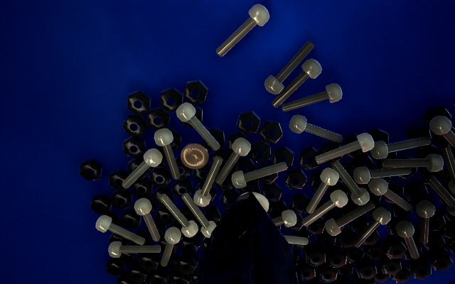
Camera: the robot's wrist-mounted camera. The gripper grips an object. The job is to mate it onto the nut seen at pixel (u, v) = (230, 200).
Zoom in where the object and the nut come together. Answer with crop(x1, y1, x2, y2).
crop(190, 130, 320, 260)
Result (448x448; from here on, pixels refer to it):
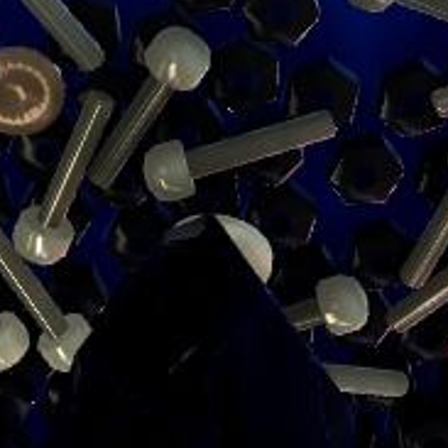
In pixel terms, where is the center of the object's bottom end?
(218, 250)
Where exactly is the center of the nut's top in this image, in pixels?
(141, 244)
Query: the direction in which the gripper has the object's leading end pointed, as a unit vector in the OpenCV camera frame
[0.19, -0.64, 0.74]
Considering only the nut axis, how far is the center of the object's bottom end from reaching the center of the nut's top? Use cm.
0.4 cm
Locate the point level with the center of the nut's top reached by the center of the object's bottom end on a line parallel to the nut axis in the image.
(217, 231)
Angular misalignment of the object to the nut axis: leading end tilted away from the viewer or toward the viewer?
toward
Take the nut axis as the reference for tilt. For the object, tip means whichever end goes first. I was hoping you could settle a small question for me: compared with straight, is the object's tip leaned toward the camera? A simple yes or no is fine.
Yes
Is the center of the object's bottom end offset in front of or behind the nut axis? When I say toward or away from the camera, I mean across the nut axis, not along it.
in front
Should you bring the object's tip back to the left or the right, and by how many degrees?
The left, 11°
